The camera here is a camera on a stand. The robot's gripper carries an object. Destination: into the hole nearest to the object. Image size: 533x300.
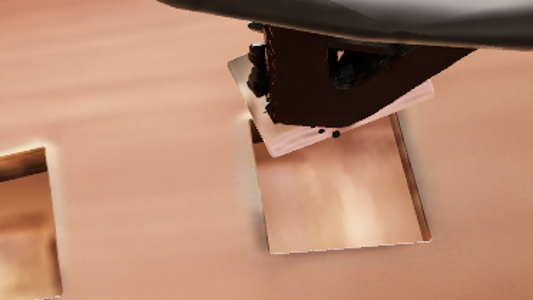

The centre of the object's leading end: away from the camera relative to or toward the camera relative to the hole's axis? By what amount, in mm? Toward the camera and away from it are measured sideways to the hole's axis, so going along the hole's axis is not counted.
0 mm
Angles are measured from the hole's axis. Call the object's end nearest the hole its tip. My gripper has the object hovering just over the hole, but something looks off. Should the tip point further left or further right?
Further left.
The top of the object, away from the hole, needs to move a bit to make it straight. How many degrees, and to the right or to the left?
12° to the right
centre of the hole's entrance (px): (333, 175)
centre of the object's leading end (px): (334, 89)
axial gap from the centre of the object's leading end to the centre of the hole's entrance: 28 mm
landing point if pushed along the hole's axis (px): (337, 175)
